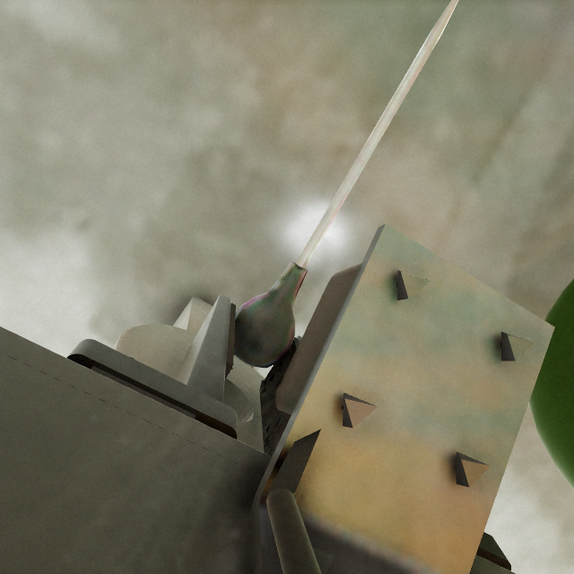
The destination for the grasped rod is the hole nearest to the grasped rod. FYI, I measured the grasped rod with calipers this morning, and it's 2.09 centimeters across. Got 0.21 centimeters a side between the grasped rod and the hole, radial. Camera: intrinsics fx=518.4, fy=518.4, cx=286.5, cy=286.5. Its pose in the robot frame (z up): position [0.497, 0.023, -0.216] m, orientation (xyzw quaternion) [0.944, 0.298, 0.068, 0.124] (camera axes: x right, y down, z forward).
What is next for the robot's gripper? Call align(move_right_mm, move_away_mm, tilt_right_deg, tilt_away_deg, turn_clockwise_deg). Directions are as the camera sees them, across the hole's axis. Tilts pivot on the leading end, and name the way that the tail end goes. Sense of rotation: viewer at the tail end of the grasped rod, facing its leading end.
align(0.5, -1.7, 6, -2, 0)
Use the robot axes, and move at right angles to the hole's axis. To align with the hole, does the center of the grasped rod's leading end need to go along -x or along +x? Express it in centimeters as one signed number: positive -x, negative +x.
-0.01
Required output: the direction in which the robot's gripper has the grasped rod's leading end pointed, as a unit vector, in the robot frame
[0.09, -0.99, 0.06]
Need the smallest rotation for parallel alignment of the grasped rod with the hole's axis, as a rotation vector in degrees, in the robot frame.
[4, 0, -5]
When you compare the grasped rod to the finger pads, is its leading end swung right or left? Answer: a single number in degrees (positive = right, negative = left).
1
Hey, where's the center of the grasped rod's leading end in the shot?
(245, 360)
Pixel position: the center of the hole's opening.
(221, 394)
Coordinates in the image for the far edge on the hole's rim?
(231, 381)
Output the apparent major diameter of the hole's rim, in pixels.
77 px
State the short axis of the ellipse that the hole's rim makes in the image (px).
33 px
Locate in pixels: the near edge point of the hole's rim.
(211, 408)
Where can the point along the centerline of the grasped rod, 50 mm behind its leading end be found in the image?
(323, 225)
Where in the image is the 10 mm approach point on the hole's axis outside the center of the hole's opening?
(239, 370)
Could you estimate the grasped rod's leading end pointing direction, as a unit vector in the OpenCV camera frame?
[-0.50, 0.85, 0.15]
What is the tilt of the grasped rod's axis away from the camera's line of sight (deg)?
72°
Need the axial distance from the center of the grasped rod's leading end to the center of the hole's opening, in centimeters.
1.35 cm
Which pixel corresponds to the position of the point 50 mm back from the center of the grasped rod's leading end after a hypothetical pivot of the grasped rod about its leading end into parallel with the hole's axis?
(337, 234)
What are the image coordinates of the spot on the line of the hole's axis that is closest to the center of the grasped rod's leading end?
(245, 362)
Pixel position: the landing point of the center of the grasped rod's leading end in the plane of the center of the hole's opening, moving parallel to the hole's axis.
(221, 391)
